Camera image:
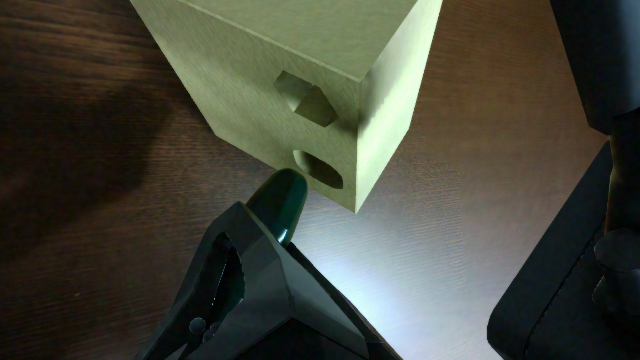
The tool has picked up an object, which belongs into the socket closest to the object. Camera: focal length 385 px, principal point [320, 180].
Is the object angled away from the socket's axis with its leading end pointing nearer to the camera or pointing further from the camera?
further
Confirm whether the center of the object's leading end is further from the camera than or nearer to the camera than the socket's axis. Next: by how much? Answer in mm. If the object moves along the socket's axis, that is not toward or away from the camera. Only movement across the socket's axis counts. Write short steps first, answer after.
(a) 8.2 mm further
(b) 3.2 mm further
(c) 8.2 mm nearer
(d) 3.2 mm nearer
Leading end at [296, 172], socket at [318, 170]
Gap along the axis ≈ 2.9 mm
Pushed straight in, it lands at [300, 166]
Its miss has a component of 7.0 px further from the camera
Scale that way ≈ 0.85 px/mm
Offset = 7.0 / 0.85 = 8.2 mm
Final answer: a
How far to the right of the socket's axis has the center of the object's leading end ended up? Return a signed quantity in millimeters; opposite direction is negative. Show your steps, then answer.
Leading end at [296, 172], socket at [318, 170]
Gap along the axis ≈ 2.9 mm
Pushed straight in, it lands at [300, 166]
Its miss has a component of 16.7 px to the left
Scale that way ≈ 2.73 px/mm
Offset = 16.7 / 2.73 = 6.1 mm
Final answer: -6.1
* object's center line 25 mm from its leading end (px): [263, 230]
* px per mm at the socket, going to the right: 2.8
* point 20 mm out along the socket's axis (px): [287, 216]
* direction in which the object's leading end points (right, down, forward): [0.44, -0.82, 0.37]
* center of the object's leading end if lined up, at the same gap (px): [314, 176]
